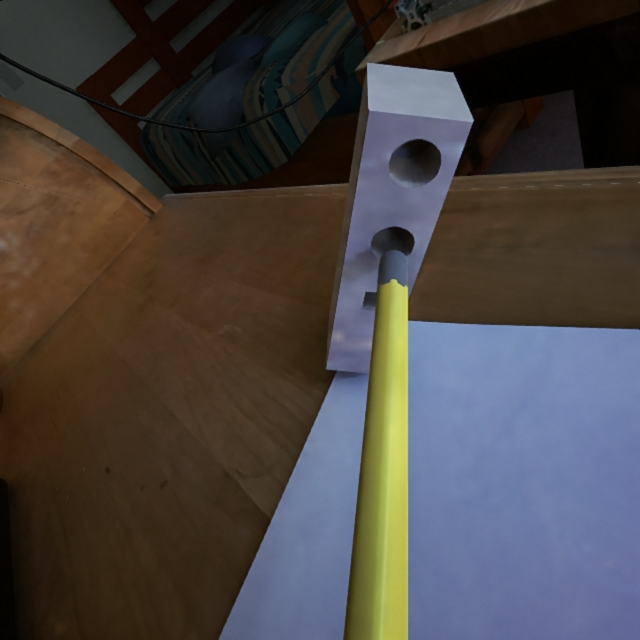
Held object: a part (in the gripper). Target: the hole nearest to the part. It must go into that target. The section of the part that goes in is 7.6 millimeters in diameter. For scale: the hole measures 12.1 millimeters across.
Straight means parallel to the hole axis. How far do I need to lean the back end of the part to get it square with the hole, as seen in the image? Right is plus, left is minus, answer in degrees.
4°
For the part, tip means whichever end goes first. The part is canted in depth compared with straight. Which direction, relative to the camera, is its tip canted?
Away from the camera
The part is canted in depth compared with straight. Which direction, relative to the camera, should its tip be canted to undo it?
Toward the camera
